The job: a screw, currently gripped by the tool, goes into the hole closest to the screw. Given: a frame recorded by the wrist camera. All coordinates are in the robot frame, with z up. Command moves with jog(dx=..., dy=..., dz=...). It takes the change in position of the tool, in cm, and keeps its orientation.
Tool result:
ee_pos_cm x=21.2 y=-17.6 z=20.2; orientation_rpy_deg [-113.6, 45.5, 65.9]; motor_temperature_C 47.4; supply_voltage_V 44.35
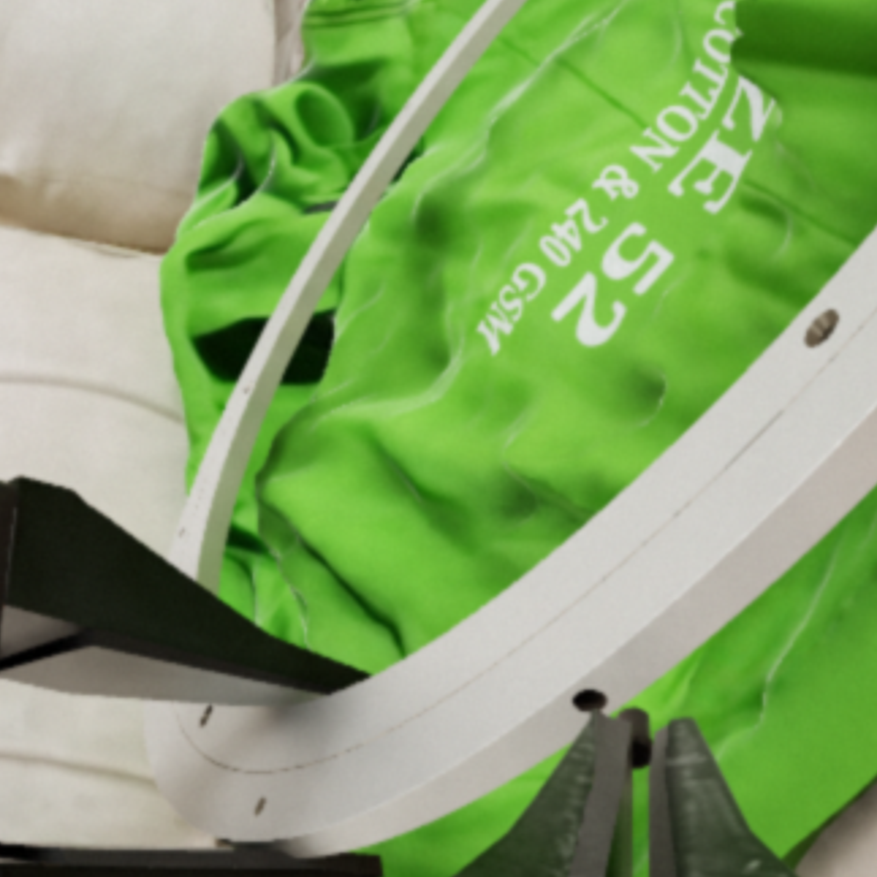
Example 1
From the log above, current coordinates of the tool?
x=21.2 y=-17.6 z=20.2
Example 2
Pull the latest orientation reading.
[-113.6, 45.5, 65.9]
